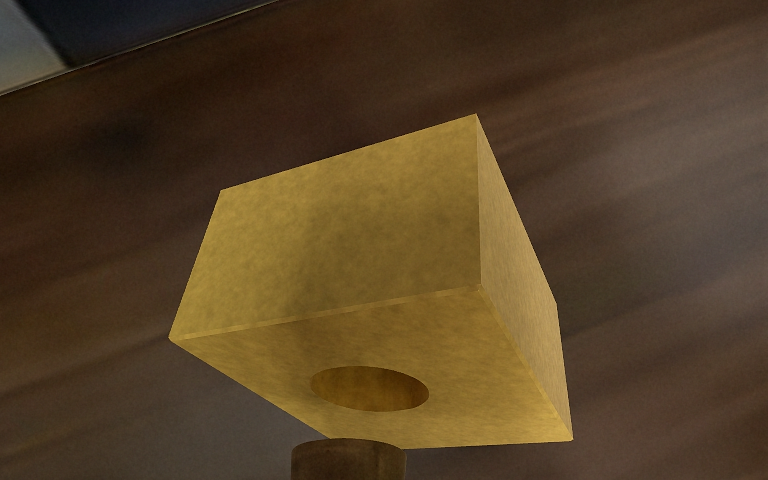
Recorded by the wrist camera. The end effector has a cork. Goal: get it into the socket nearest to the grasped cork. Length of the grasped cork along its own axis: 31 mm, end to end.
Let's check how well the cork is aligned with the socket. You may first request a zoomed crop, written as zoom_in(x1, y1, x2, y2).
zoom_in(190, 180, 490, 480)
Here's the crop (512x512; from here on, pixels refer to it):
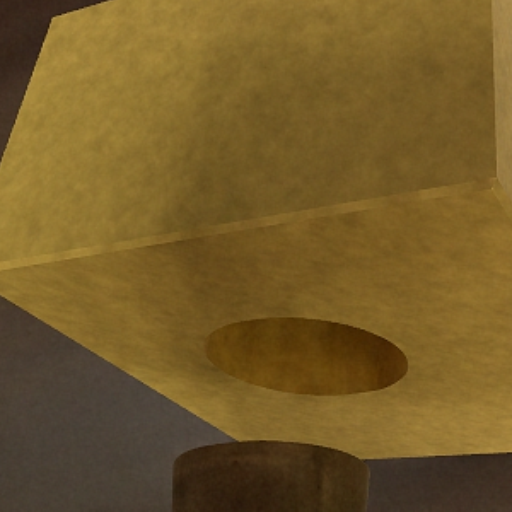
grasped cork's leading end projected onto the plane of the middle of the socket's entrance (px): (285, 355)
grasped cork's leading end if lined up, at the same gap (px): (294, 471)
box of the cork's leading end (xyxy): [173, 439, 369, 490]
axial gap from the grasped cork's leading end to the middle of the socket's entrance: 12 mm
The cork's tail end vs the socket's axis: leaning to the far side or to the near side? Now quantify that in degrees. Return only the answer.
0°
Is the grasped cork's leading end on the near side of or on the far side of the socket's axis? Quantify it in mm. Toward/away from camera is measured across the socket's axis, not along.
near side, 1 mm
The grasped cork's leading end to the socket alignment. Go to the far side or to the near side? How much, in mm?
far side, 1 mm
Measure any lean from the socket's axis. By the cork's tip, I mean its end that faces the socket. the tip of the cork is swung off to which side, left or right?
left
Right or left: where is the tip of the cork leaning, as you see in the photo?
left
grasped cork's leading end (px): (272, 467)
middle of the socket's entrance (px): (305, 359)
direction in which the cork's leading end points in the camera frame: [0.02, -0.81, 0.59]
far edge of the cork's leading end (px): (270, 490)
